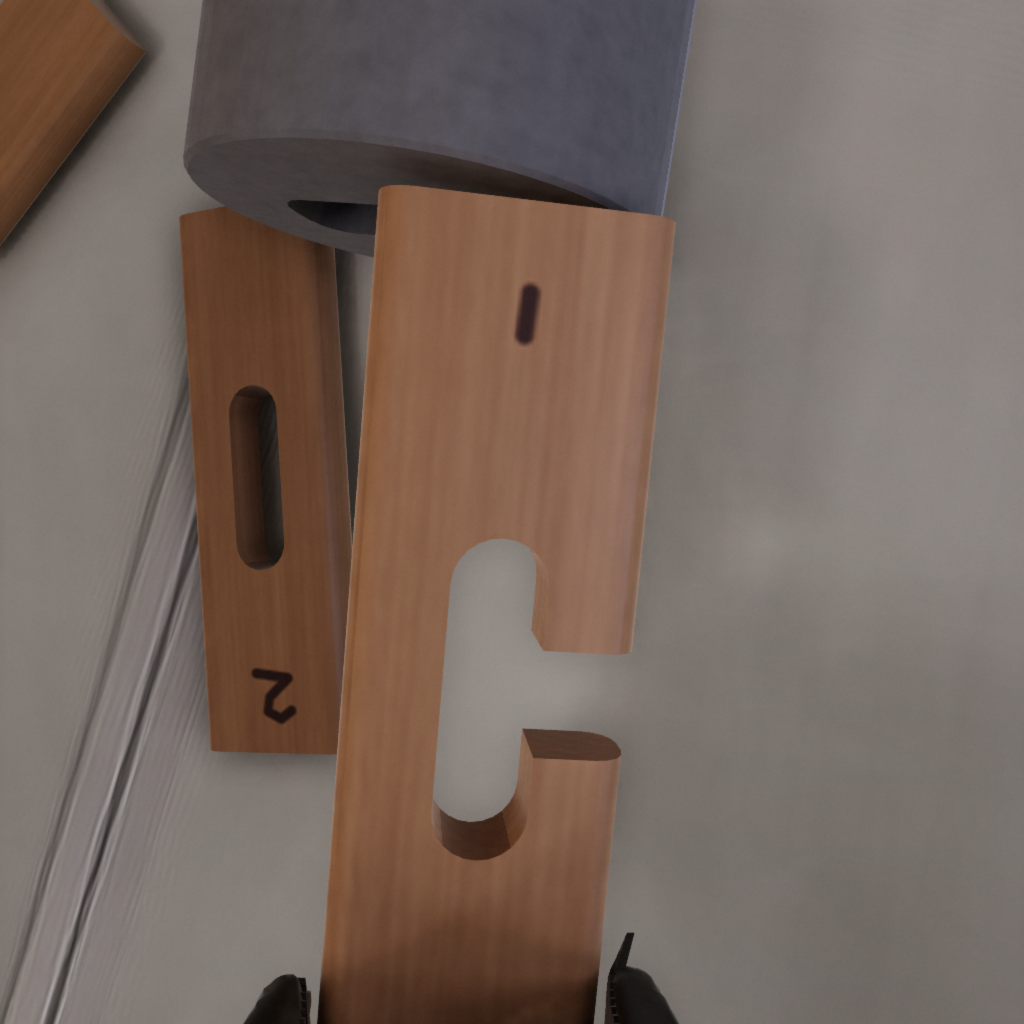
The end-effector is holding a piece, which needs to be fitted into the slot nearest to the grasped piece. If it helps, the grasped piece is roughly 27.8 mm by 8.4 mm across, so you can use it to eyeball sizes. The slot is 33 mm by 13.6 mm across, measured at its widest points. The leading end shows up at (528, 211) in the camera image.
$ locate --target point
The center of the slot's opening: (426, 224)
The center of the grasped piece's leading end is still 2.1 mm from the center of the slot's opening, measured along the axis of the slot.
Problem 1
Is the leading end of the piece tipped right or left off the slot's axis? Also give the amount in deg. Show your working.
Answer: Leading end at (528, 211)
50 mm back along its center line: (482, 728)
If it were straight, that would be at (451, 729)
The difference has a component of 31.4 px right
At about 10.18 px/mm, that's 31.4 / 10.18 = 3.1 mm
Its tail end leans asin(3.1 / 50) = 4° that way, so its leading end points left
Answer: left, 4°

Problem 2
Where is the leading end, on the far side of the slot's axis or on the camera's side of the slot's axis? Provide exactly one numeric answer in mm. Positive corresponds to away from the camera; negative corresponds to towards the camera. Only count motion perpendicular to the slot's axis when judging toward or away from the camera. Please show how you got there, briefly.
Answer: Leading end at (528, 211), slot at (426, 224)
Gap along the axis ≈ 2.1 mm
Pushed straight in, it lands at (531, 188)
Its miss has a component of 53.0 px towards the camera
Scale that way ≈ 2.52 px/mm
Offset = 53.0 / 2.52 = 21.0 mm
Answer: -21.0

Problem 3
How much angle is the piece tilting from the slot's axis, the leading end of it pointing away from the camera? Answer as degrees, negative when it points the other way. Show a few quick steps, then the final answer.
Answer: If it were straight, the piece would be seen about 75° from end-on
It's seen about 77° from end-on
Its tail end leans 77 - 75 = 2° away from the camera, so its leading end points towards the camera
Answer: -2

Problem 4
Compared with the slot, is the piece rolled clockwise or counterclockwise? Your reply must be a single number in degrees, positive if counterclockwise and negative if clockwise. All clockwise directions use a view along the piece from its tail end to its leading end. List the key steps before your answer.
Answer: Across its leading end, its midline runs from (379, 193) to (671, 228)
Matched to the slot, that would run from (394, 210) to (676, 212)
So it's rolled about 25° clockwise
Answer: -25

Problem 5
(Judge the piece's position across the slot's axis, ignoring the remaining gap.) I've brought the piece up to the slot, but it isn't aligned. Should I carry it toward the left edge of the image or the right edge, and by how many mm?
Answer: The left edge, 10.2 mm

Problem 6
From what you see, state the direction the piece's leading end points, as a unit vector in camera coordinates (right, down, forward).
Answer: [0.09, -0.99, -0.09]

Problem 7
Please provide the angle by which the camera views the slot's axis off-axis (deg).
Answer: 77°

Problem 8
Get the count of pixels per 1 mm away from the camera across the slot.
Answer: 2.1
